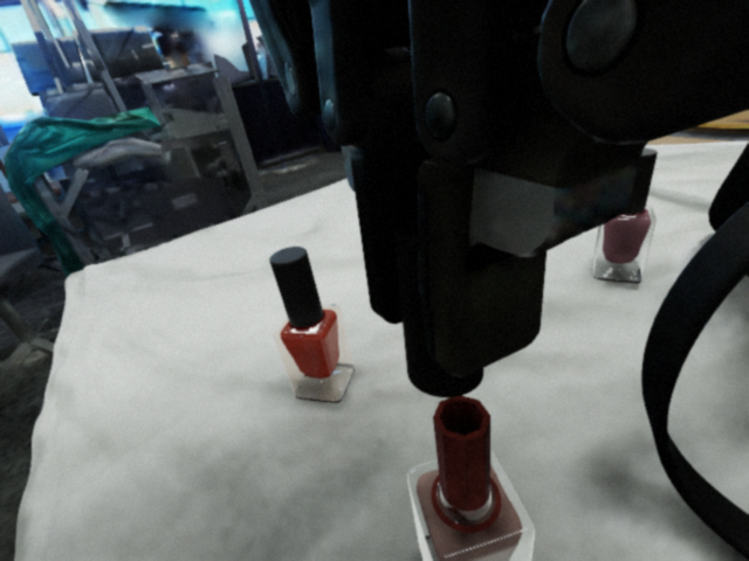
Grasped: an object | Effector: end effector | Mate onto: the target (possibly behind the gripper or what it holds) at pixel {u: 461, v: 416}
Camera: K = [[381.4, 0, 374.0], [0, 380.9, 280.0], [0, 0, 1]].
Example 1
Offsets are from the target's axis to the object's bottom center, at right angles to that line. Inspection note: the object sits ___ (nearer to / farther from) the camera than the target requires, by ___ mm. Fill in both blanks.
Farther from, 5 mm
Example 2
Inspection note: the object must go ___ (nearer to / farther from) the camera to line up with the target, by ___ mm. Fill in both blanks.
Nearer to, 5 mm
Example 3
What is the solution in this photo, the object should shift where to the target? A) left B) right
B
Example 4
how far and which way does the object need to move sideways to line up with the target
3 mm right
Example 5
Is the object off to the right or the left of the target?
It's off to the left.
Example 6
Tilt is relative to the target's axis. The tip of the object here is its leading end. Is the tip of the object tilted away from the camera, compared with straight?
No
